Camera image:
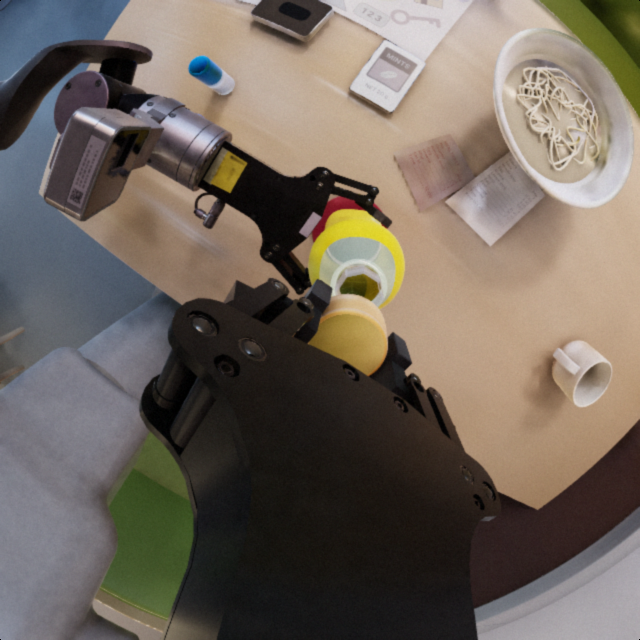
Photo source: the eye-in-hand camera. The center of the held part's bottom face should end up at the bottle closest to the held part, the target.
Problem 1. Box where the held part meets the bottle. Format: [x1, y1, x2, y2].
[280, 250, 420, 390]
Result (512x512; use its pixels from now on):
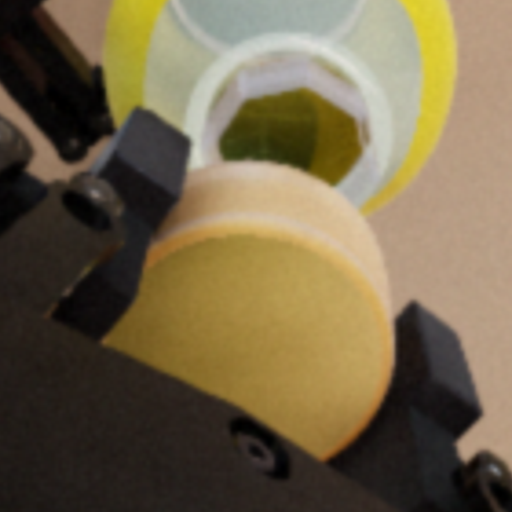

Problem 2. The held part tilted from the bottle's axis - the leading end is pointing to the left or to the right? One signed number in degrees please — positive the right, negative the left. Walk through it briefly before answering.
Leading end at (246, 291)
10 mm back along its center line: (244, 333)
If it were straight, that would be at (245, 332)
The difference has a component of 1.0 px to the left
At about 9.58 px/mm, that's 1.0 / 9.58 = 0.1 mm
Its rear end leans asin(0.1 / 10) = 1° that way, so its leading end points to the right
=> +1

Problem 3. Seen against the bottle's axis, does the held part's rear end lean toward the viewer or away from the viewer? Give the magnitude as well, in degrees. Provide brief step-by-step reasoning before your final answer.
Leading end at (246, 291)
10 mm back along its center line: (244, 333)
If it were straight, that would be at (245, 332)
The difference has a component of 0.9 px away from the viewer
At about 8.55 px/mm, that's 0.9 / 8.55 = 0.1 mm
Its rear end leans asin(0.1 / 10) = 1° that way, so its leading end points toward the viewer
=> away, 1°

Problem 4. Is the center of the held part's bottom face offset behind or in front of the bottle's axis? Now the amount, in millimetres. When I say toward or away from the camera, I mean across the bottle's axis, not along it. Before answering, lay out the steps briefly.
Leading end at (246, 291), bottle at (291, 164)
Gap along the axis ≈ 37.1 mm
Pushed straight on, it lands at (247, 181)
Its miss has a component of 14.9 px away from the viewer
Scale that way ≈ 6.66 px/mm
Offset = 14.9 / 6.66 = 2.2 mm
=> behind, 2.2 mm
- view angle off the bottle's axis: 19°
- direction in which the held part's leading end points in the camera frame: [0.09, -0.40, 0.91]
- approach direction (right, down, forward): [0.09, -0.39, 0.92]
